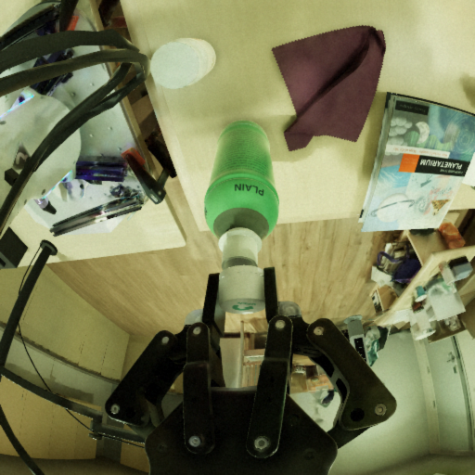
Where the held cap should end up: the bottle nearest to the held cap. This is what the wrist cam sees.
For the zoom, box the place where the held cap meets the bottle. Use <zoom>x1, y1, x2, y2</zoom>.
<zoom>210, 230, 310, 330</zoom>
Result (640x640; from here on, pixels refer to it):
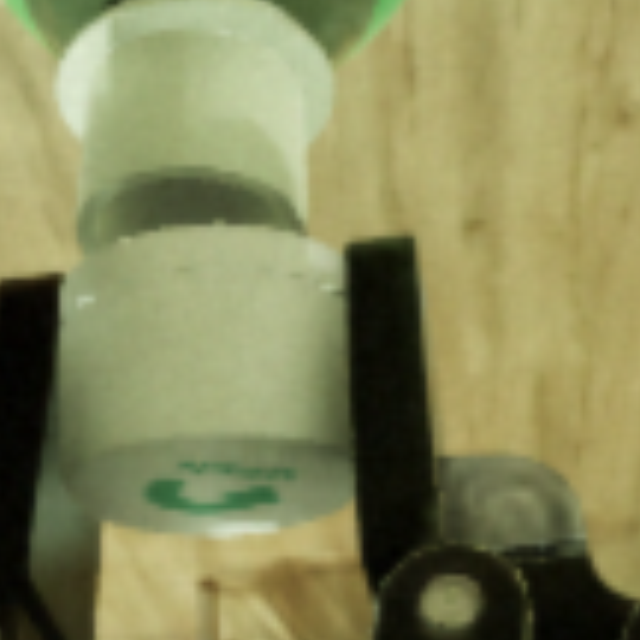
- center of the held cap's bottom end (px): (211, 298)
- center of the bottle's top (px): (190, 237)
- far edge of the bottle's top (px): (189, 301)
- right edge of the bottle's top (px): (307, 240)
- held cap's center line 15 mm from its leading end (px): (215, 436)
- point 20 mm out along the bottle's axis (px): (185, 399)
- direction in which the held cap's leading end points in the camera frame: [-0.02, -0.80, 0.60]
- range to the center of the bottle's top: 16.2 cm
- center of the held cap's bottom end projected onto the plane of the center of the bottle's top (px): (212, 209)
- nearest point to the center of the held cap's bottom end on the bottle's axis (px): (187, 325)
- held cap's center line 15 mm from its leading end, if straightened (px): (207, 429)
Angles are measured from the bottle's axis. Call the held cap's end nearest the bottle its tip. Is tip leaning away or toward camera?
toward
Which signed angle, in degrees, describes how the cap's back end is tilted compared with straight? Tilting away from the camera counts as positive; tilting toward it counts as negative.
+6°
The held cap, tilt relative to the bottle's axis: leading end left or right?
left
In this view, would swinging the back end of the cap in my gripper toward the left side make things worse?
No
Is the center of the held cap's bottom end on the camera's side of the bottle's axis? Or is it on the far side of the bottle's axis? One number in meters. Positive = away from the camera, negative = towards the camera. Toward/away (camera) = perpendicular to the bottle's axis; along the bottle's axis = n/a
-0.0054
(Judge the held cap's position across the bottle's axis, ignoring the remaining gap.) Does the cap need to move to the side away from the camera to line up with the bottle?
Yes
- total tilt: 6°
